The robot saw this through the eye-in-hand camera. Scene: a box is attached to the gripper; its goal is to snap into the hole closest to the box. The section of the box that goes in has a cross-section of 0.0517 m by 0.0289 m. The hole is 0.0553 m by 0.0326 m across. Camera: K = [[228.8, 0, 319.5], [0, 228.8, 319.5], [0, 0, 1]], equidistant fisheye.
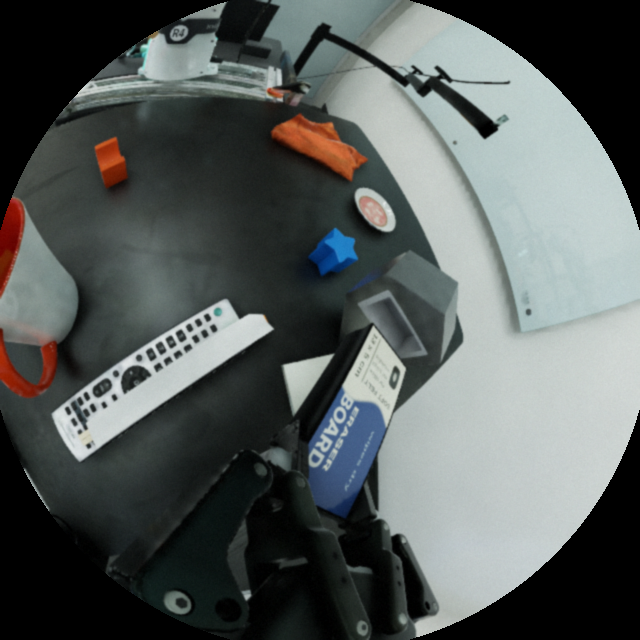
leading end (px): [377, 351]
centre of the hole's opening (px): [392, 328]
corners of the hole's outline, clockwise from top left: [362, 307], [389, 296], [422, 350], [394, 354]
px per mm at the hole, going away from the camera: 0.8
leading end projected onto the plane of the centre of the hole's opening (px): [390, 333]
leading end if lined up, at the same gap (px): [379, 346]
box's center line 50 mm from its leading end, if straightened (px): [341, 396]
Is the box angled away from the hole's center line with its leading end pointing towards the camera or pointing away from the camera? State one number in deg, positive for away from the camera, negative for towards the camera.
10
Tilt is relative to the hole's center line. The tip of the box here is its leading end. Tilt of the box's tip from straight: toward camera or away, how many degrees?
Away, 10°
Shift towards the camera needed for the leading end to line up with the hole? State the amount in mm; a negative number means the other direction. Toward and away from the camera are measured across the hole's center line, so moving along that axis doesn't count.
6.4
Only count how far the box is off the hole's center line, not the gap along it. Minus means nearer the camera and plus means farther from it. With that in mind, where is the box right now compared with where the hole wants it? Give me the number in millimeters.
+6.4 mm
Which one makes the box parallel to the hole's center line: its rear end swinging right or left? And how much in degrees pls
left, 10°
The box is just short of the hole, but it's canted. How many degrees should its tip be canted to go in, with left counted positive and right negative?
-10°
